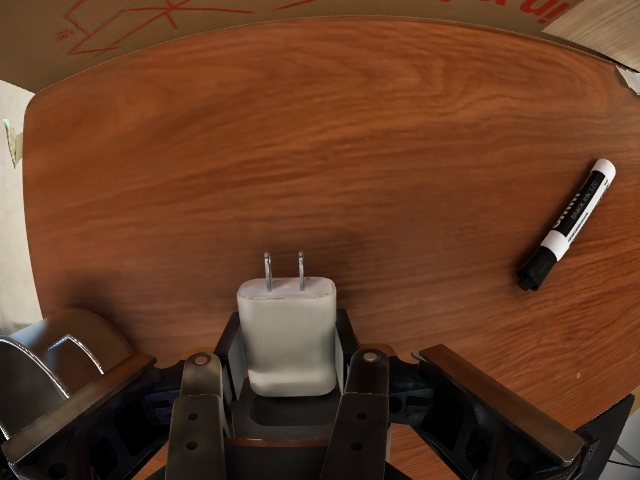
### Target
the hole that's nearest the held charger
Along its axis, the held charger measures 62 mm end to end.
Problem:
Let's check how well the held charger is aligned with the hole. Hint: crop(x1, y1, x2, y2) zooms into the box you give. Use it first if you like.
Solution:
crop(130, 190, 420, 480)
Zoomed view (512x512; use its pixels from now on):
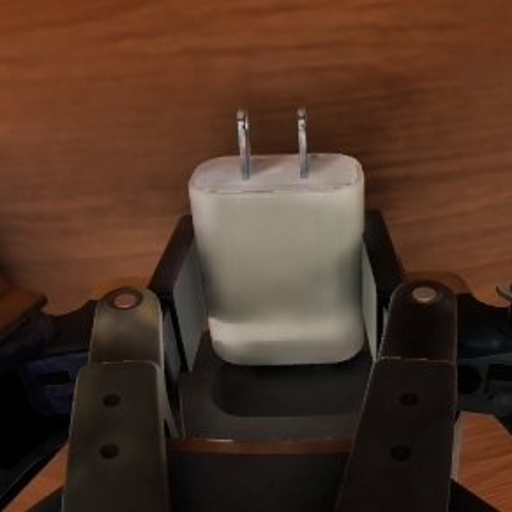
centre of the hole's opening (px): [301, 381]
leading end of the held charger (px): [288, 336]
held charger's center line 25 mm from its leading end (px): [281, 256]
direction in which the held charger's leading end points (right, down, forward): [0.02, 0.97, 0.24]
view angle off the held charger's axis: 51°
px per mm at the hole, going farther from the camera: 2.4
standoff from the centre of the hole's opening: 4 mm
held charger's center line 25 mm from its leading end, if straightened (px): [280, 249]
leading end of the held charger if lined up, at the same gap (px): [299, 369]
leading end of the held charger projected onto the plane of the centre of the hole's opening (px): [289, 347]

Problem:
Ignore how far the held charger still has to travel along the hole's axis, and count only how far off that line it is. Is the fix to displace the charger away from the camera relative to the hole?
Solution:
No

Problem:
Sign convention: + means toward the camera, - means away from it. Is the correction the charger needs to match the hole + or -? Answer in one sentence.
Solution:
The correction is +.

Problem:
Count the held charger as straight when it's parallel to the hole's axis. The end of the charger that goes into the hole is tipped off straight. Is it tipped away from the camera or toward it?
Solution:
away

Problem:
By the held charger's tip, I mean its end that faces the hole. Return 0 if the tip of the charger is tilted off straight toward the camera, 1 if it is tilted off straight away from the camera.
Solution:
1
